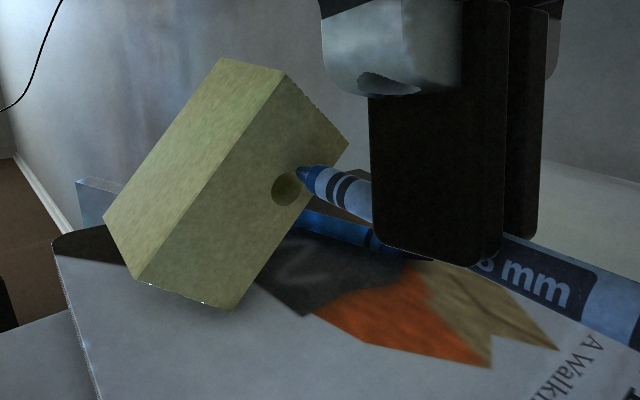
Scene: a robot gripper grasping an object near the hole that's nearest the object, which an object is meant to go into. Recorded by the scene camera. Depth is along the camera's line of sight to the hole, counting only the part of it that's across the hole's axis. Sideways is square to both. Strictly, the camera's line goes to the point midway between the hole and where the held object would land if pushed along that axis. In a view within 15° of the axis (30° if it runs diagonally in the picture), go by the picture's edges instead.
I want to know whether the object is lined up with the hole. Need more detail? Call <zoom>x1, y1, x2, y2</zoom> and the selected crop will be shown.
<zoom>250, 130, 380, 260</zoom>
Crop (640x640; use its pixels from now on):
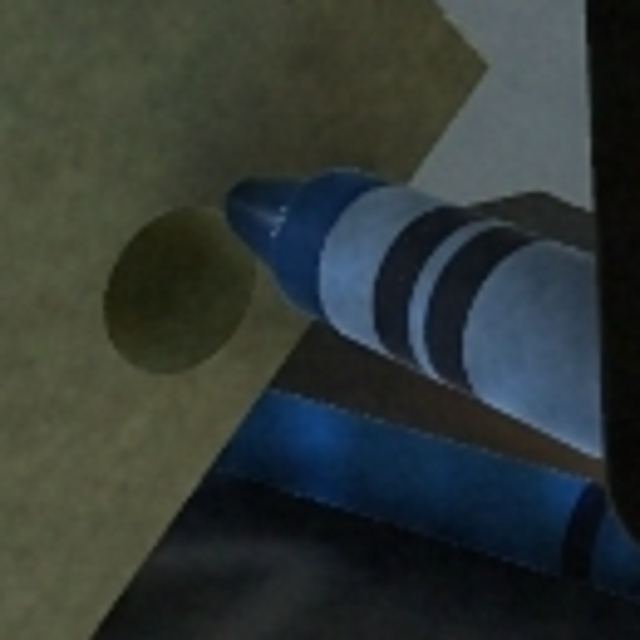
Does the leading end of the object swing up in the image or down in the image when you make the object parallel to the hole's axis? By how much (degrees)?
Up, 3°
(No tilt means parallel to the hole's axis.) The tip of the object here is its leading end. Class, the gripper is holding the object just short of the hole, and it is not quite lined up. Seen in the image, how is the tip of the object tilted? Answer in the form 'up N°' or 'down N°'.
down 3°
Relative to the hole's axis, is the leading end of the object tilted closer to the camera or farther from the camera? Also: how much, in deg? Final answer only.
Farther, 2°
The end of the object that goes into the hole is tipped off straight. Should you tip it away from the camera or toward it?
toward
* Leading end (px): (239, 202)
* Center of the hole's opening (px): (181, 291)
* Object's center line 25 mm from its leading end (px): (548, 334)
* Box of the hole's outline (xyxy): [103, 206, 255, 374]
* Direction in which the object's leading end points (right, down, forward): [-0.61, -0.30, 0.74]
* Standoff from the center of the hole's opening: 1.5 mm
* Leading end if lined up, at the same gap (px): (196, 300)
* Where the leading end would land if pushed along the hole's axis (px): (224, 193)
